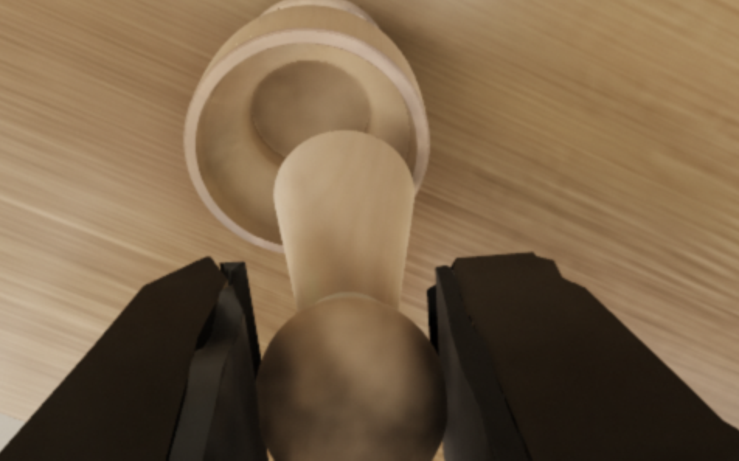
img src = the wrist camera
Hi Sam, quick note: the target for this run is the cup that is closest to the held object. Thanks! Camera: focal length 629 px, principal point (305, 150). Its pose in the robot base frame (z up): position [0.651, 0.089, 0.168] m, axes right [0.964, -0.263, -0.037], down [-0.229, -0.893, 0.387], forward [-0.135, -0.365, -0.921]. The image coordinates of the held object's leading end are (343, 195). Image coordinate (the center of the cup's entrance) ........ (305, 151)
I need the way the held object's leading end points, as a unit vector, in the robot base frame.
[0.00, -0.03, -1.00]

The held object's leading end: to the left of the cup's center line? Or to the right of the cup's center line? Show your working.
Leading end at (343, 195), cup at (305, 151)
Gap along the axis ≈ 10.7 mm
Pushed straight in, it lands at (342, 170)
Its miss has a component of 37.5 px to the right
Scale that way ≈ 5.17 px/mm
Offset = 37.5 / 5.17 = 7.3 mm
=> right

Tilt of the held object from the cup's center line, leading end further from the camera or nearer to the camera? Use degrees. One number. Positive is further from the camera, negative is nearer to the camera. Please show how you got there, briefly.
Leading end at (343, 195)
50 mm back along its center line: (350, 397)
If it were straight, that would be at (352, 409)
The difference has a component of 11.7 px nearer to the camera
At about 7.29 px/mm, that's 11.7 / 7.29 = 1.6 mm
Its rear end leans asin(1.6 / 50) = 2° that way, so its leading end points further from the camera
=> +2

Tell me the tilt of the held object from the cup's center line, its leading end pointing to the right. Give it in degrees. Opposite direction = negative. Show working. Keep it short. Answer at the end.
Leading end at (343, 195)
50 mm back along its center line: (350, 397)
If it were straight, that would be at (352, 409)
The difference has a component of 2.1 px to the left
At about 9.53 px/mm, that's 2.1 / 9.53 = 0.2 mm
Its rear end leans asin(0.2 / 50) = 0° that way
=> 0

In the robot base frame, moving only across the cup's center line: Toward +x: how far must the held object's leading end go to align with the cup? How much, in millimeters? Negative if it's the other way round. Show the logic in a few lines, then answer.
Move to the right ≈ -7.2 mm, along [0.96, -0.28, 0.00]
Move further from the camera ≈ -3.8 mm, along [-0.28, -0.96, 0.00]
x: -7.2 × 0.96 + -3.8 × -0.28 = -5.8 mm
=> -5.8

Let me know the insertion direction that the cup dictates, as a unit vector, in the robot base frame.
[0.00, 0.00, -1.00]

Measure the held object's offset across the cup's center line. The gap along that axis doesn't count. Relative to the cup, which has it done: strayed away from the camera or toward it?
away

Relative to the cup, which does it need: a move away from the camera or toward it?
toward

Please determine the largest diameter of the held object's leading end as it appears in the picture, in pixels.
140 px

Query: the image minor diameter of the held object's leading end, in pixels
126 px

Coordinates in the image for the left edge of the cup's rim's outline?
(195, 148)

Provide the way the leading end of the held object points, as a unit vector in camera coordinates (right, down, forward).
[0.04, -0.36, 0.93]

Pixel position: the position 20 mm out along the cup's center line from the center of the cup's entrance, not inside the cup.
(301, 199)

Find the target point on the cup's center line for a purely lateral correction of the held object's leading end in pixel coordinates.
(303, 175)
